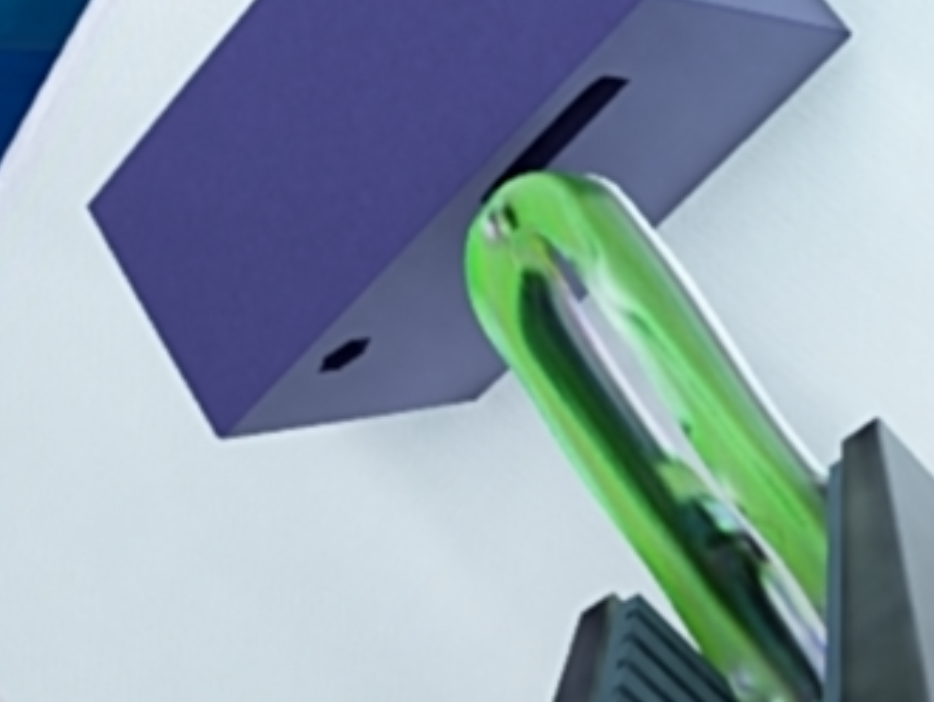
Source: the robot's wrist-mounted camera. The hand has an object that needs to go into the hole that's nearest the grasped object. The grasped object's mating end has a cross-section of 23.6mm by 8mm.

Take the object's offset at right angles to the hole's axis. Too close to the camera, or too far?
Too close.
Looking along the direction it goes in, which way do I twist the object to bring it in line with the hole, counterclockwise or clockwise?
Twist it 4.2° clockwise.
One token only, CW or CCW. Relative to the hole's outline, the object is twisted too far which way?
CCW
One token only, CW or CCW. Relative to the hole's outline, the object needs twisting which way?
CW
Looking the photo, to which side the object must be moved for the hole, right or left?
Right
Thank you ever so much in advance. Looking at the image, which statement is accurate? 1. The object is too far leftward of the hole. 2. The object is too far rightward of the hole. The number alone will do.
1
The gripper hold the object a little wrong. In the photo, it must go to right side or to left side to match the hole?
Right side
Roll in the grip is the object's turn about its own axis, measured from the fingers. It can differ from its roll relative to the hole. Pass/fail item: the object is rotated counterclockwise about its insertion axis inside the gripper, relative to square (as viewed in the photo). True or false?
True
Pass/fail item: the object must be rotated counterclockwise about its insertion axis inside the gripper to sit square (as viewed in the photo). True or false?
False
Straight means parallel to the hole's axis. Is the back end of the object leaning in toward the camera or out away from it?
toward
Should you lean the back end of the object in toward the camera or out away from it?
away
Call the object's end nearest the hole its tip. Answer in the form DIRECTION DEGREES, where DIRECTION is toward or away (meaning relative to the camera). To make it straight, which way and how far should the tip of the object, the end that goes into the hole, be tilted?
toward 3.1
